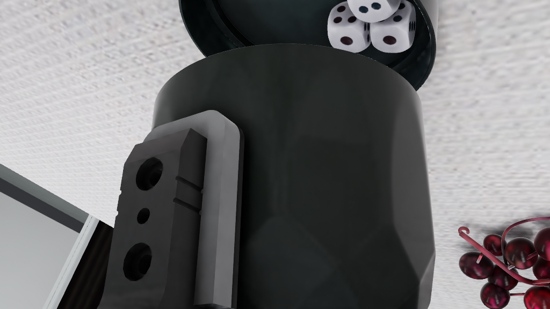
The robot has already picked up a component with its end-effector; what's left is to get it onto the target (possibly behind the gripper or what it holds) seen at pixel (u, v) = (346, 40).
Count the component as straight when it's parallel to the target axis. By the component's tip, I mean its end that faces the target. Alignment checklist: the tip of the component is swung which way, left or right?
left

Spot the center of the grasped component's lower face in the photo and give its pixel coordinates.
[287, 126]

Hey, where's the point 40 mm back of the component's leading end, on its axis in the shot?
[285, 266]

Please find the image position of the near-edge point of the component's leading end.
[308, 43]

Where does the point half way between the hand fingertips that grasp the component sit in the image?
[286, 186]

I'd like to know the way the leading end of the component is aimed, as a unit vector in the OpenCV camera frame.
[0.02, -0.90, 0.44]

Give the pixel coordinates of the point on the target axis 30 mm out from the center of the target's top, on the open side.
[321, 120]

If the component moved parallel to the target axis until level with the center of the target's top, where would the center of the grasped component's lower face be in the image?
[318, 33]

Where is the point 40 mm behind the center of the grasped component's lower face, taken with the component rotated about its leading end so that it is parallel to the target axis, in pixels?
[242, 258]

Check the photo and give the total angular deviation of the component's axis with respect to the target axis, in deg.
16 deg

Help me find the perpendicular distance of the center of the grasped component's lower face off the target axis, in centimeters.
0.89 cm
